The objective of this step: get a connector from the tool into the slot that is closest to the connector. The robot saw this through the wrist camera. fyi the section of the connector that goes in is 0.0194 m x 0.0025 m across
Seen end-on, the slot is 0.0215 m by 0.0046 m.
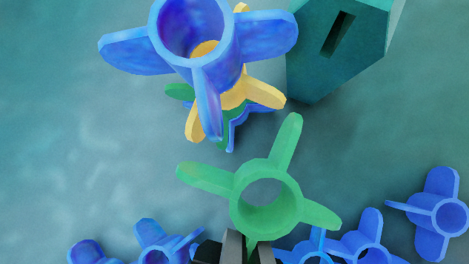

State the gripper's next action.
Swing the connector's back end 7° toward the viewer, pivoting on its leading end. Roll it 11° anticlockwise, as seen from its back end. Shift the connector 3.2 mm to the right and 2.2 mm away from the viewer. Then push it straight in.
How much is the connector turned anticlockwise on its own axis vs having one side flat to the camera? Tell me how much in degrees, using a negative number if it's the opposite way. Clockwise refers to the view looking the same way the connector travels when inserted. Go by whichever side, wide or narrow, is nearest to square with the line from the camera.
-14
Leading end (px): (295, 114)
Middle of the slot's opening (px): (333, 38)
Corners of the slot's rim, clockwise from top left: (340, 10), (356, 16), (329, 59), (318, 54)
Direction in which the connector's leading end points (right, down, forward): [0.36, -0.92, -0.12]
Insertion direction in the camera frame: [0.35, -0.94, 0.00]
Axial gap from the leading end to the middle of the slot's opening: 27.9 mm
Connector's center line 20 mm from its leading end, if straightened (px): (273, 173)
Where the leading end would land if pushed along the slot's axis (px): (326, 31)
